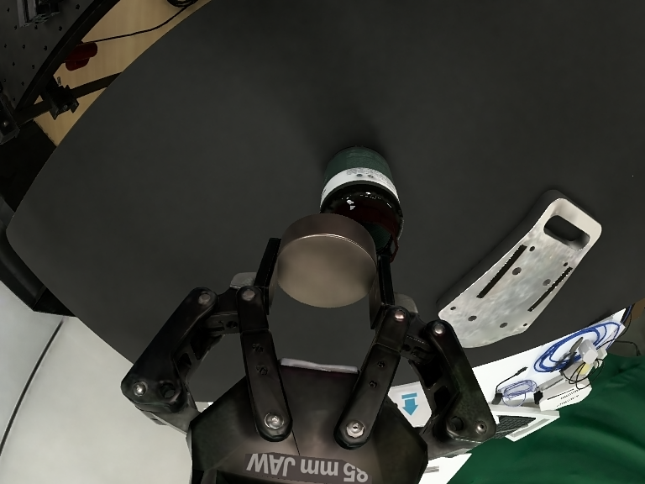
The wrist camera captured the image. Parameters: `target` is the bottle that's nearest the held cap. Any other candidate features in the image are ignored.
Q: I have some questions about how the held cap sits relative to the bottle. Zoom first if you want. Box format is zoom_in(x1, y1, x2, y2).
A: zoom_in(190, 60, 470, 340)
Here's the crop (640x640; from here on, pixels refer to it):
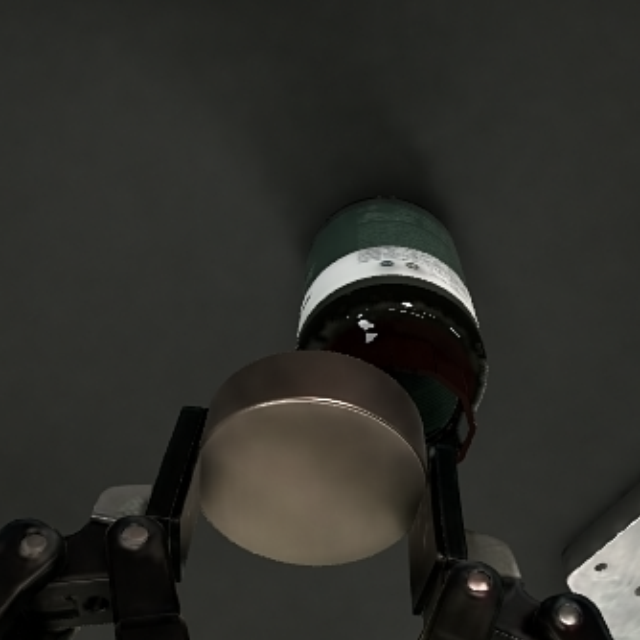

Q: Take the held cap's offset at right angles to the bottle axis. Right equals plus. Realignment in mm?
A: 21.8 mm

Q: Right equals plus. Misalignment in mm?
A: -21.8 mm

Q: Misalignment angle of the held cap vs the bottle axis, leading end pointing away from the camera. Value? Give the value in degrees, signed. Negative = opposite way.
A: -0.9

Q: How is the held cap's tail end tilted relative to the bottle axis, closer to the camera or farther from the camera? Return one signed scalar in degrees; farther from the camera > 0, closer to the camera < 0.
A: 0.9

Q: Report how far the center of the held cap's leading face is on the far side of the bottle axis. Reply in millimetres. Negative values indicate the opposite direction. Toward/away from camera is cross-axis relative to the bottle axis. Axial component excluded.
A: -19.5
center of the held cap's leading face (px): [313, 440]
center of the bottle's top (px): [394, 432]
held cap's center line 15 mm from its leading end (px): [309, 483]
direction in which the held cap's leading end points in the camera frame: [0.07, -0.64, 0.77]
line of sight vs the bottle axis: 40.2°
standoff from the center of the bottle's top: 26.3 mm
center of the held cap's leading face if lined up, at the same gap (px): [398, 496]
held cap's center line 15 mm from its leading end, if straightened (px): [310, 483]
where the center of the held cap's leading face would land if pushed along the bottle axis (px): [318, 378]
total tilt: 1.1°
